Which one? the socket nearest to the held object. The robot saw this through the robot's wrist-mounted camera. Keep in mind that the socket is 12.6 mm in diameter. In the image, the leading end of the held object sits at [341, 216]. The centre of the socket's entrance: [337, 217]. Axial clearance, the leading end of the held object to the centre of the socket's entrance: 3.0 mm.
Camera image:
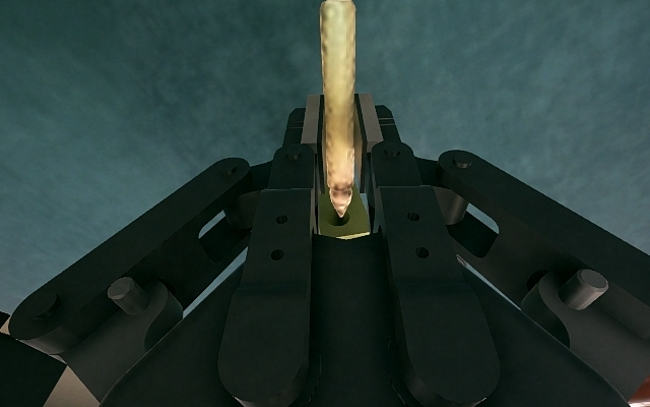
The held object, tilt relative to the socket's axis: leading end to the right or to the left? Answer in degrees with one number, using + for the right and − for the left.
0
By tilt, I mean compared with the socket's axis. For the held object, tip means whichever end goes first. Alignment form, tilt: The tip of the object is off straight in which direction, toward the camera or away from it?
The tip is off straight by 10° toward the camera.
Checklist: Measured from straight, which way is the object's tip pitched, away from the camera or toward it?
The tip is pitched 10° toward the camera.
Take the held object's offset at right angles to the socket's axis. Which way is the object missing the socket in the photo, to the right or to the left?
It's missing it to the right.
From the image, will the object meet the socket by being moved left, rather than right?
Yes
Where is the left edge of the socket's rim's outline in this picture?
[325, 217]
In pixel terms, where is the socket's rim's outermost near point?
[337, 226]
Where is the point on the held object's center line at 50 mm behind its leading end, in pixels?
[339, 120]
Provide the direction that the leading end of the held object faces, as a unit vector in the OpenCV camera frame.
[0.04, 0.83, 0.55]
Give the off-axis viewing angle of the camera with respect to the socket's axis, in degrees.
44°
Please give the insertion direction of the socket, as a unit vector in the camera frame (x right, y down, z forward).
[0.04, 0.73, 0.68]
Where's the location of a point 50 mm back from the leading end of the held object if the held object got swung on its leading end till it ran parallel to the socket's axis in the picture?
[340, 128]
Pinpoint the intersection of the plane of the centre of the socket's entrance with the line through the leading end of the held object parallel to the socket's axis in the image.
[341, 220]
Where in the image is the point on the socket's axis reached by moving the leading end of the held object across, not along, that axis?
[337, 213]
